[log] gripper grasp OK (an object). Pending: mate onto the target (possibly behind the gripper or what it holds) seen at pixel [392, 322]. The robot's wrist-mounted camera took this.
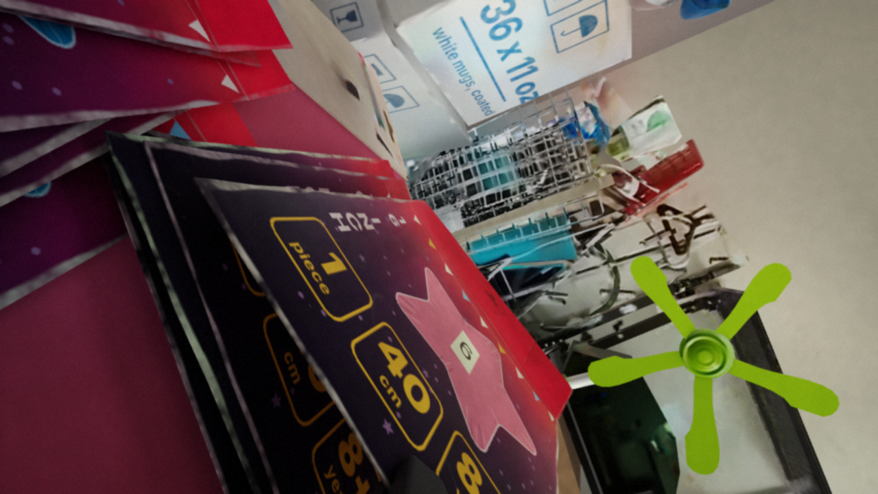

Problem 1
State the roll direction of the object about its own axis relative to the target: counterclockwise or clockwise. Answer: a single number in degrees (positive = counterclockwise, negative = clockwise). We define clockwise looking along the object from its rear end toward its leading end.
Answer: -1
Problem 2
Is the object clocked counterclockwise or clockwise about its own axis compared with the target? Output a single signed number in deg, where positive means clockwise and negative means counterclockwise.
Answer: 1
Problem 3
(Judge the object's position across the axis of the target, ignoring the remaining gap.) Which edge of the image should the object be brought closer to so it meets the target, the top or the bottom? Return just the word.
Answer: top
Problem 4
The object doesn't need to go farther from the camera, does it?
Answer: Yes, it does.
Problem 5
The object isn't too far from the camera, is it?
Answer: No, it isn't.
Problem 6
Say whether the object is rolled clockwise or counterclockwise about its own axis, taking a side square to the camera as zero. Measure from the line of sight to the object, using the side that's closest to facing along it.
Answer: counterclockwise
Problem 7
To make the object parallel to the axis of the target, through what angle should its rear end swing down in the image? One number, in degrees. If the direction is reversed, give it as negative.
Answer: 14
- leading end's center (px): (448, 347)
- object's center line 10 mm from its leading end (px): (465, 335)
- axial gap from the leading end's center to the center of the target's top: 30.9 mm
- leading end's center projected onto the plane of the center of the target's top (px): (390, 365)
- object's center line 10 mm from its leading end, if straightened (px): (468, 340)
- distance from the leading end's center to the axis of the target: 26.5 mm
